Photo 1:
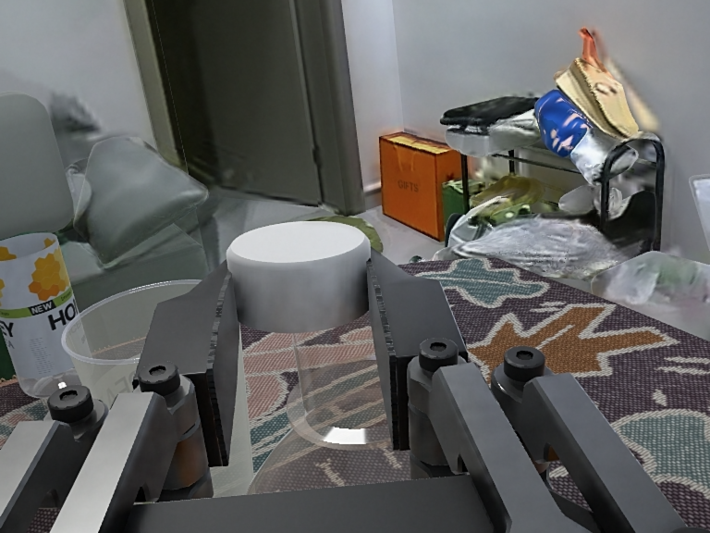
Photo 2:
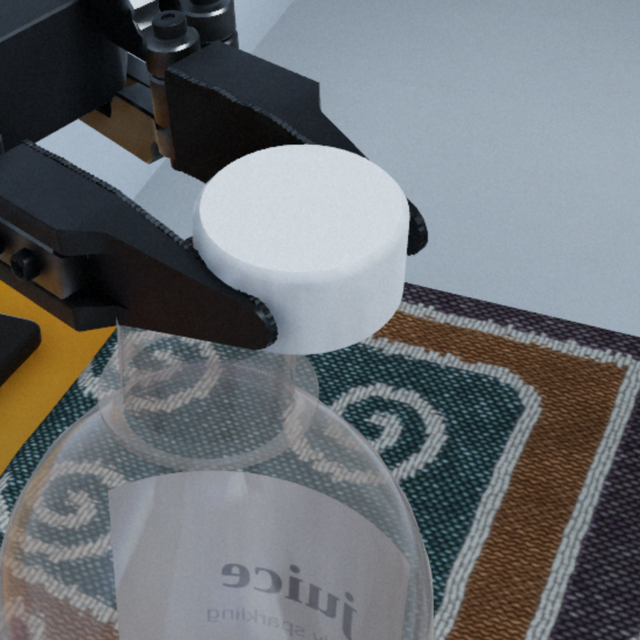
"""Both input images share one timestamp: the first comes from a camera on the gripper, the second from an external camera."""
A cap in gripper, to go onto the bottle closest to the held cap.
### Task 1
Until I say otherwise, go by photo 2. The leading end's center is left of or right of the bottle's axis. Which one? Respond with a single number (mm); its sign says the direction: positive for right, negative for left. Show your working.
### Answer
Leading end at (298, 282), bottle at (206, 384)
Gap along the axis ≈ 20.2 mm
Pushed straight on, it lands at (295, 379)
Its miss has a component of 88.8 px right
Scale that way ≈ 6.05 px/mm
Offset = 88.8 / 6.05 = 14.7 mm
Answer: 14.7
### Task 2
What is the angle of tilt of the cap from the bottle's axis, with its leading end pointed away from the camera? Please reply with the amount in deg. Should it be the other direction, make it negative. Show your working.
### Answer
If it were straight, the cap would be seen about 53° from end-on
It's seen about 48° from end-on
Its top leans 53 - 48 = 5° toward the camera, so its leading end points away from the camera
Answer: 5
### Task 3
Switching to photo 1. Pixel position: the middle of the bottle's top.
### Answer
(365, 392)
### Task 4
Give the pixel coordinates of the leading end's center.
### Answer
(303, 303)
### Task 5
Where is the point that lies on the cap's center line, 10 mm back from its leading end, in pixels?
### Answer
(299, 263)
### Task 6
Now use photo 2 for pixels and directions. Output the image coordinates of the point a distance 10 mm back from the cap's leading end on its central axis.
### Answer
(299, 233)
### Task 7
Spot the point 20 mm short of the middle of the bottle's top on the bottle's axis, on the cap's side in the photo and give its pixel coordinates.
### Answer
(204, 288)
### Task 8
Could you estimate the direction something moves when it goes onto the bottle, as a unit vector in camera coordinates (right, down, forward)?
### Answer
[0.08, 0.73, 0.68]
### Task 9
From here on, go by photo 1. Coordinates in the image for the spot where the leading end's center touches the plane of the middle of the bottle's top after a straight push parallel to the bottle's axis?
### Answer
(314, 378)
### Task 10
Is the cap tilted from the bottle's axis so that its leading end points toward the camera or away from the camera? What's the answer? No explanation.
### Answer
Toward
